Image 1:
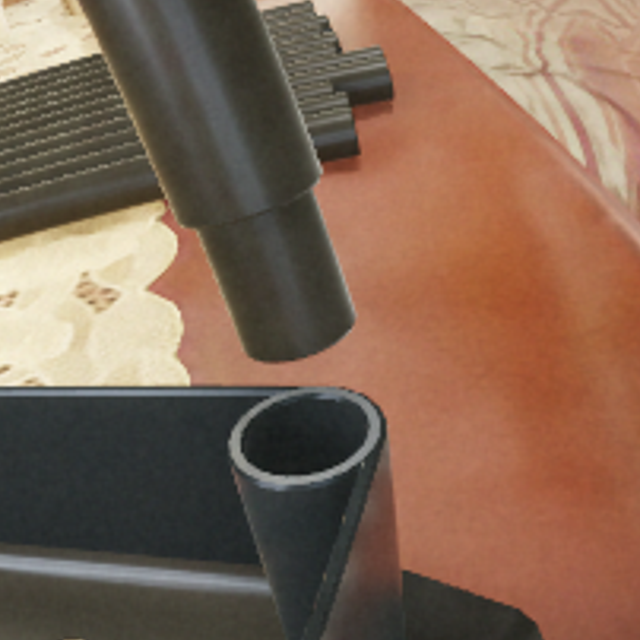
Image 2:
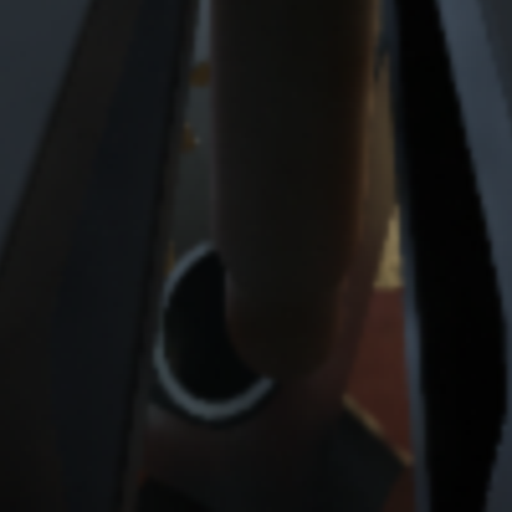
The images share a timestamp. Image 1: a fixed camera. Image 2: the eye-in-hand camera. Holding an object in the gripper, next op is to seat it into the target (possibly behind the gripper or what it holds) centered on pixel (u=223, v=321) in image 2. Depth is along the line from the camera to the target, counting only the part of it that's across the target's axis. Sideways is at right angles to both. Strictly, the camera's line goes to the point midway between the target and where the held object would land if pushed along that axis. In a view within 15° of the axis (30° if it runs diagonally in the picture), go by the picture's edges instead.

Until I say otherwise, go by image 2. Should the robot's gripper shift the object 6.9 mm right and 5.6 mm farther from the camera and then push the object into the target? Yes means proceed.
No. That move goes the wrong way. Swing the object's rear end 11° left, pivoting on its bottom. Shift the object 6.9 mm left and 5.6 mm farther from the camera. Then guide it straight in.
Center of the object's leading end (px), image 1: (301, 336)
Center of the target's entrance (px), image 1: (304, 433)
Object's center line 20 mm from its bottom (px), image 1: (240, 173)
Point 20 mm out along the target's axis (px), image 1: (266, 277)
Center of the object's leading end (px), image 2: (284, 310)
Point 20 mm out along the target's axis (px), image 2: (191, 237)
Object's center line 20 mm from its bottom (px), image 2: (287, 198)
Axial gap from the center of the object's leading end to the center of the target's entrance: 7.0 mm
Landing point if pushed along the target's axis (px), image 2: (293, 338)
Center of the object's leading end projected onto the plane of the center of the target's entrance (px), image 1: (312, 385)
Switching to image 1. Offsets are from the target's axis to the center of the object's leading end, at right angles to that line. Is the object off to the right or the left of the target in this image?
The right
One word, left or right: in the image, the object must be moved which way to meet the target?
left
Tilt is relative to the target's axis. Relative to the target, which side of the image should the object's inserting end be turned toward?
Left
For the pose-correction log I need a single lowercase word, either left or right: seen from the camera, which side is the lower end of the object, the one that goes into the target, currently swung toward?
right
